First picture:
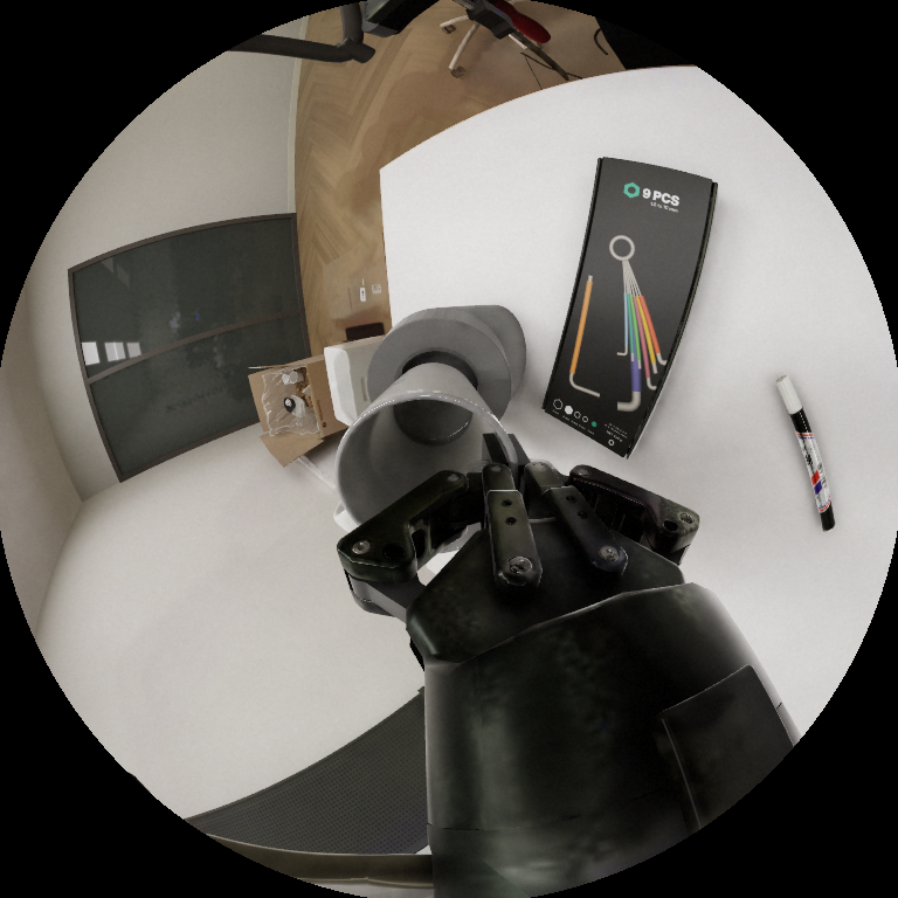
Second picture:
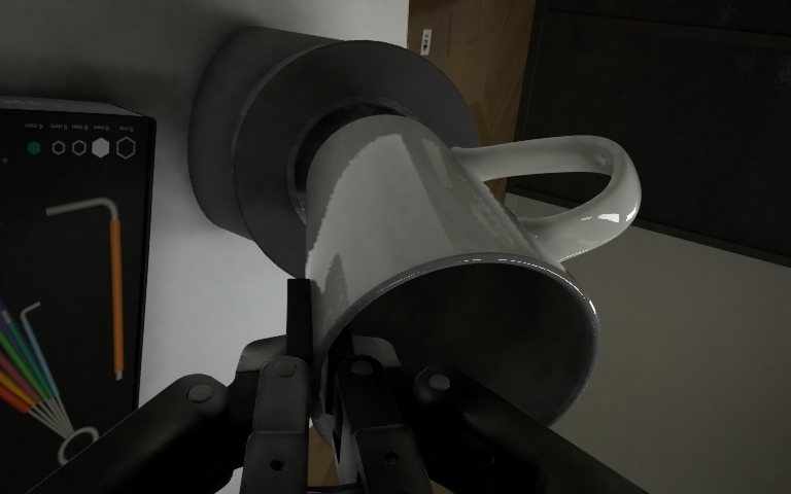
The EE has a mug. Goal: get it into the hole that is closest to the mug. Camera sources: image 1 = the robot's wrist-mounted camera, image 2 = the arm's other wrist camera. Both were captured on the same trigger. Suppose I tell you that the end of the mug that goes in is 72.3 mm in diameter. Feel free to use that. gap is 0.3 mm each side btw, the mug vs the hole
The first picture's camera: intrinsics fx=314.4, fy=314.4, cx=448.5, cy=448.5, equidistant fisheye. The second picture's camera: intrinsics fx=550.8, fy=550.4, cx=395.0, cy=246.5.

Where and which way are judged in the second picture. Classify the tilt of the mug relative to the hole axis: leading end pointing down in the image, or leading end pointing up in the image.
Up
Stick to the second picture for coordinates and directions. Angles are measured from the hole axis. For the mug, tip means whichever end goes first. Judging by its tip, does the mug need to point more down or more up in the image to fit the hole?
down
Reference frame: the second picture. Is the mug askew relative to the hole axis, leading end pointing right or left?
Right
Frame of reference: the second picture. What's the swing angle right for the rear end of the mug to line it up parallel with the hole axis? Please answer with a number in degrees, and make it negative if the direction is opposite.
6
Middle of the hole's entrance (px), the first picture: (437, 389)
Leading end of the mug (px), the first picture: (433, 405)
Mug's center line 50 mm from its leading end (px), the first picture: (431, 426)
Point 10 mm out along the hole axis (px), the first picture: (436, 394)
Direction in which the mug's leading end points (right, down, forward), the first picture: [-0.02, -0.41, 0.91]
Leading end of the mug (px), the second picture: (381, 186)
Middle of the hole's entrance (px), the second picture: (365, 175)
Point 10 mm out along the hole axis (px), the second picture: (370, 179)
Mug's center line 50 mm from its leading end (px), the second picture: (403, 241)
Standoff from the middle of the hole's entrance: 28.0 mm
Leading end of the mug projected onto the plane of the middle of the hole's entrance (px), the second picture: (366, 175)
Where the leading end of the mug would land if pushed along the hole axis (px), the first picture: (436, 389)
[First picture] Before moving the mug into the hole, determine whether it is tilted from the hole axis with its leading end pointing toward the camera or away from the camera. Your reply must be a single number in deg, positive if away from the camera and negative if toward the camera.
14
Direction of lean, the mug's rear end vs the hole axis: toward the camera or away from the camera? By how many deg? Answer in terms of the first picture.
Toward, 14°
